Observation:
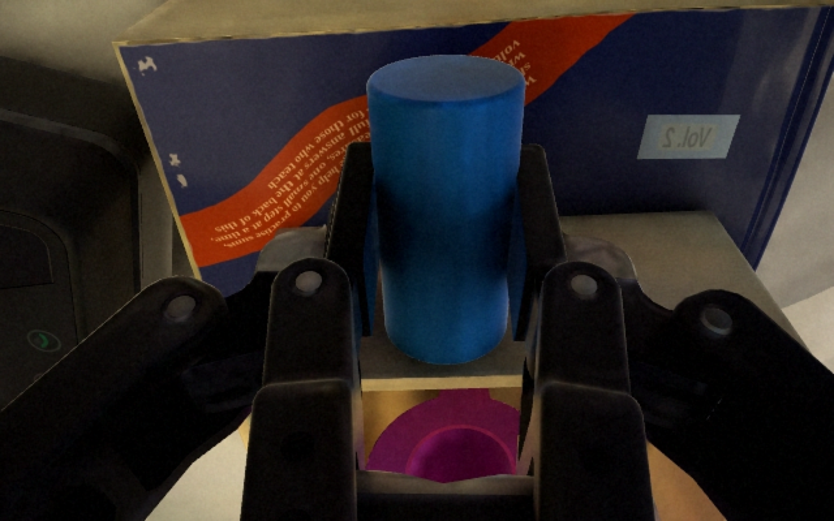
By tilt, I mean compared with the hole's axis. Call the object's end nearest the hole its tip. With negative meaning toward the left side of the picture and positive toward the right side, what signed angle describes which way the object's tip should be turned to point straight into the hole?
+4°
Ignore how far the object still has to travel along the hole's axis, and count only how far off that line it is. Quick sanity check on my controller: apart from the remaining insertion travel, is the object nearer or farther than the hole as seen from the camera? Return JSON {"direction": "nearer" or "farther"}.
{"direction": "farther"}
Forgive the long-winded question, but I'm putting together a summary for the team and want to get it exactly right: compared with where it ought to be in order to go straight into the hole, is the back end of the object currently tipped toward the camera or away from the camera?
Away
